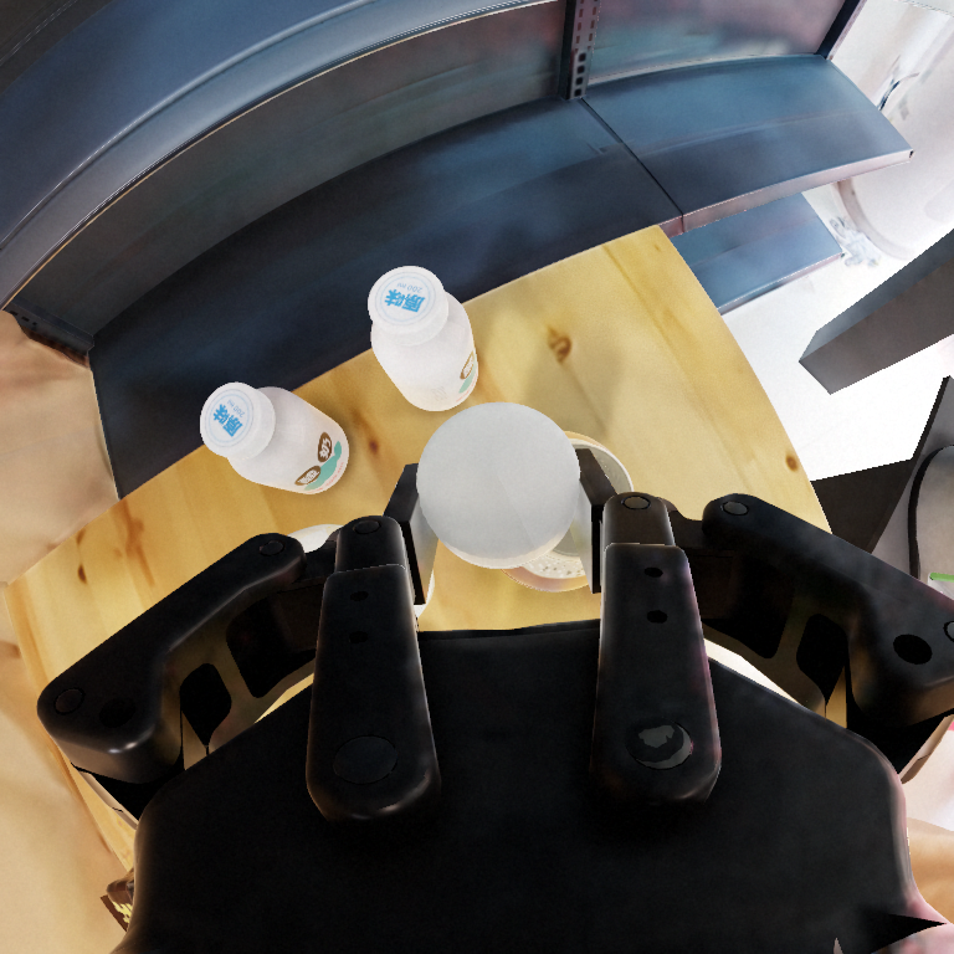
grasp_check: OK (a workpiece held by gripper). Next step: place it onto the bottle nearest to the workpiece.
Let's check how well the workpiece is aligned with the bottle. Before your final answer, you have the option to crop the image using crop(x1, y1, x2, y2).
crop(330, 290, 710, 670)
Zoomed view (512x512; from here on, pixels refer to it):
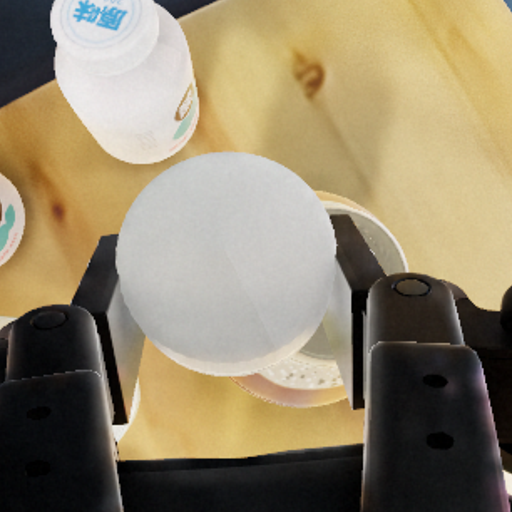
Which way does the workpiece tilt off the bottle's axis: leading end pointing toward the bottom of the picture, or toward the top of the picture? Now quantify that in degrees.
11° down
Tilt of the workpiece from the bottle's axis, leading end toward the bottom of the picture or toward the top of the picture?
Down
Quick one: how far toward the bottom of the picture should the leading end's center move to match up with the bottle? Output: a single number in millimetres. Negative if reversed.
+1
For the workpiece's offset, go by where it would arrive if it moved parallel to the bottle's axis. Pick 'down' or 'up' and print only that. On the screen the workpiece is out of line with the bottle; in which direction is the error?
up
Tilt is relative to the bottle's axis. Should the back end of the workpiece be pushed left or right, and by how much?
Right, 2°
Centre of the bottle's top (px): [333, 283]
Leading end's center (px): [230, 275]
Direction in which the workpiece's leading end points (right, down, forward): [0.10, 0.31, 0.94]
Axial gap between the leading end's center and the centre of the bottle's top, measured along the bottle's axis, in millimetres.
Hard to tell when looking along the axis: roughly 0 to 12 mm. A side view would help.
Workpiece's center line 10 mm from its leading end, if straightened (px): [229, 271]
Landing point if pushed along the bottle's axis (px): [230, 278]
